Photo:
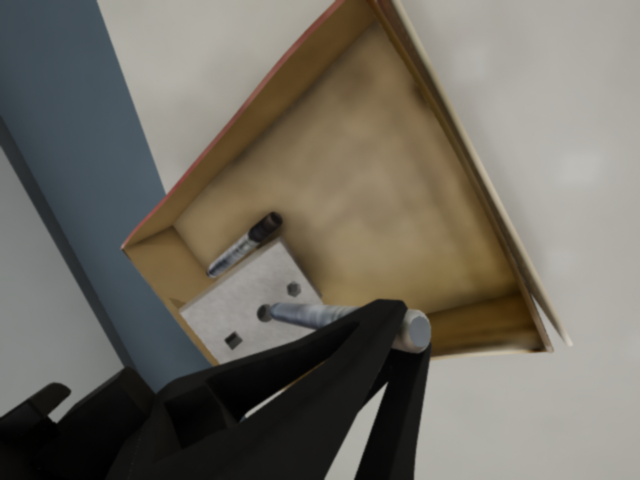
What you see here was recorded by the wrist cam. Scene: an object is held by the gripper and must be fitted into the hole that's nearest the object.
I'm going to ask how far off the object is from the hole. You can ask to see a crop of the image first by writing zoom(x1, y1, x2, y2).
zoom(230, 270, 330, 370)
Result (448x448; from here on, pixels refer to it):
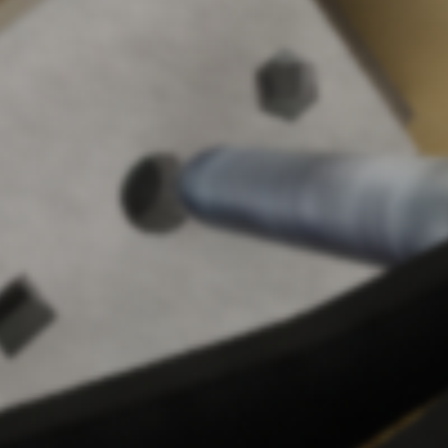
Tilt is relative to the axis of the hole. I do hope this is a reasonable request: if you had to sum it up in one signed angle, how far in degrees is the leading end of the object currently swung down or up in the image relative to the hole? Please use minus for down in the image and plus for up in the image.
-2°
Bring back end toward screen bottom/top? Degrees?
Toward screen bottom, 2°
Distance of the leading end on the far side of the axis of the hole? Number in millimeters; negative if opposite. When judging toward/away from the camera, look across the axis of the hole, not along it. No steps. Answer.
2
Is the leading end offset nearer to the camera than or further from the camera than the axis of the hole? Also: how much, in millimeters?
2 mm further
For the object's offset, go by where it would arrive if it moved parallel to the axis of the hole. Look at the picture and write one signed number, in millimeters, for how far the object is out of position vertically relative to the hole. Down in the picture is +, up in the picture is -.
-3 mm
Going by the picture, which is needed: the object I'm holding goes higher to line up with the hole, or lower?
lower
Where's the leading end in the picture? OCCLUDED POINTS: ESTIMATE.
(189, 182)
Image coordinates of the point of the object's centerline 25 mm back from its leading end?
(239, 189)
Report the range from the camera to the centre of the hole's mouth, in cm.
23.3 cm
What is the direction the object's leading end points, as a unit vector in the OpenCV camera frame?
[-0.46, 0.17, 0.87]
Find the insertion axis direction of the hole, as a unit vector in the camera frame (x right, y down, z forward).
[-0.45, 0.15, 0.88]
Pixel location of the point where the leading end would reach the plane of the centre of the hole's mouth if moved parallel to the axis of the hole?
(175, 179)
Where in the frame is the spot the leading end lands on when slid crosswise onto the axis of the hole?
(173, 197)
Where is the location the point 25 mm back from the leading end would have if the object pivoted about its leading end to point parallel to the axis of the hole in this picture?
(238, 194)
